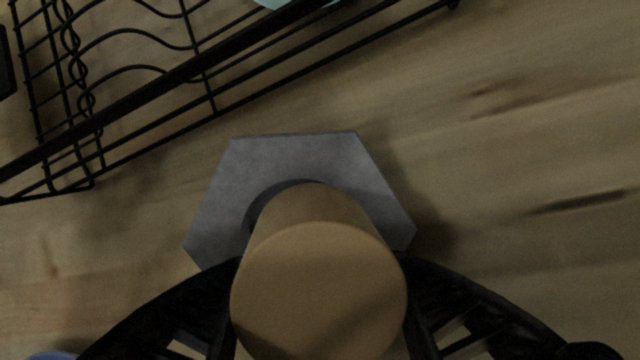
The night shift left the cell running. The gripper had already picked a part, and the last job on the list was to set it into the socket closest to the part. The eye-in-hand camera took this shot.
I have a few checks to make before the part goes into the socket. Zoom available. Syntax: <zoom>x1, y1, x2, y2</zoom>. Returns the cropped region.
<zoom>130, 70, 420, 360</zoom>
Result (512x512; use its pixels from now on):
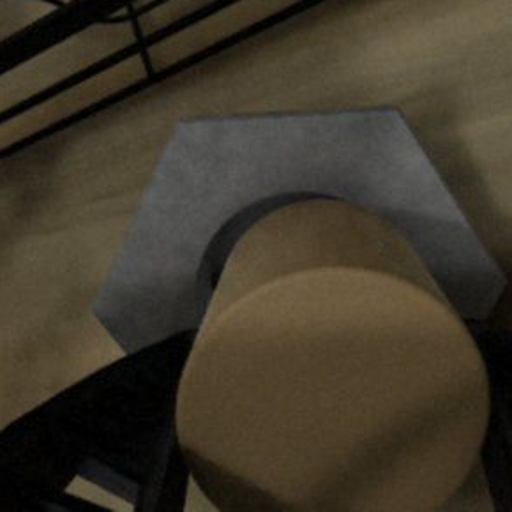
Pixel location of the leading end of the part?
(322, 297)
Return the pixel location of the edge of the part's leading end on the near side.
(323, 198)
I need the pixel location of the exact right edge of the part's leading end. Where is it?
(423, 295)
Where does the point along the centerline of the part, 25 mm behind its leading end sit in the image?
(327, 338)
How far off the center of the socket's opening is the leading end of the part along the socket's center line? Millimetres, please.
3 mm
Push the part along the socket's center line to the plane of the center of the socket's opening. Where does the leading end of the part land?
(322, 293)
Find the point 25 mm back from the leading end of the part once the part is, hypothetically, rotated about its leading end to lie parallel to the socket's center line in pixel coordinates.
(324, 335)
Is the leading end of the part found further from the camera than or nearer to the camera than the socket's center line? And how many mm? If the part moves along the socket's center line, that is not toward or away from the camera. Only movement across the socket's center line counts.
nearer, 1 mm
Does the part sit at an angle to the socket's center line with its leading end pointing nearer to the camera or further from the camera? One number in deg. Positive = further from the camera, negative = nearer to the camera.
-1.5
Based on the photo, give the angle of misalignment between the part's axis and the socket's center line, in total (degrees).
2.1 deg
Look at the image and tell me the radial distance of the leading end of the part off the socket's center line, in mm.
6 mm
